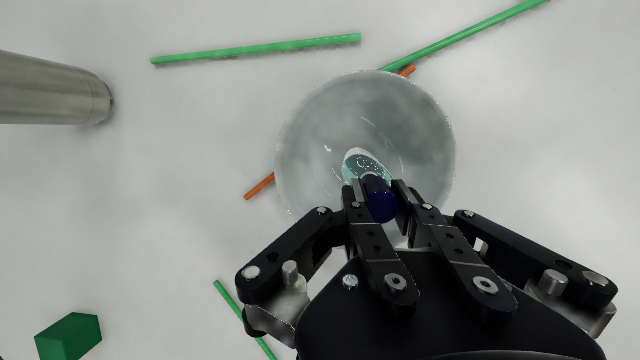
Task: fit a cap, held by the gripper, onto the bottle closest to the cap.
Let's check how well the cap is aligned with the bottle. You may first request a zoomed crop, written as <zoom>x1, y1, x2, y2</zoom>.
<zoom>320, 130, 420, 230</zoom>
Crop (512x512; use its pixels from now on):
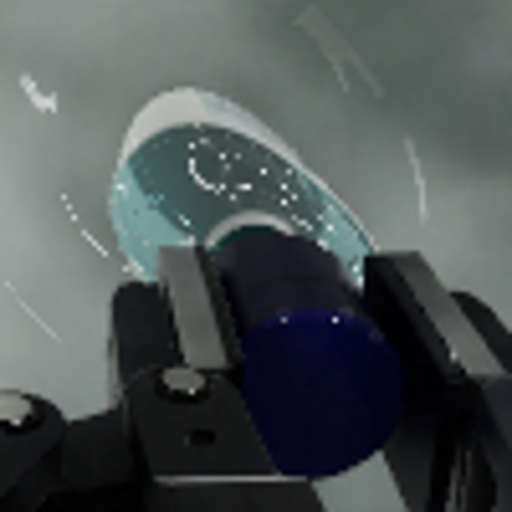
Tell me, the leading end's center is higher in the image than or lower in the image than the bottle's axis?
lower
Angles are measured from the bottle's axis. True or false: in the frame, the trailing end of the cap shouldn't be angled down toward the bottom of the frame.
True
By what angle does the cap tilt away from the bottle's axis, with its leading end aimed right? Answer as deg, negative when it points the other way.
-6
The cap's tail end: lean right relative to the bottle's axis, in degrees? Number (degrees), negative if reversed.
+6
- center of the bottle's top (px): (252, 260)
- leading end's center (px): (270, 307)
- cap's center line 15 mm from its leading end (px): (290, 357)
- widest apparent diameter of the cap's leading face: 169 px
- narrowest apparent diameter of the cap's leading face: 146 px
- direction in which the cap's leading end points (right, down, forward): [0.03, -0.40, 0.92]
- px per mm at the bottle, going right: 6.6
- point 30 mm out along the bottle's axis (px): (270, 307)
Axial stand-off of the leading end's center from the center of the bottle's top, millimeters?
Hard to tell when looking along the axis: roughly 0 to 20 mm. A look from the side would settle it.
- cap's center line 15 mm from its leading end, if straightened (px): (280, 334)
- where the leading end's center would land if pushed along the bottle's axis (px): (262, 286)
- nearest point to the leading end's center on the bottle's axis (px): (259, 279)
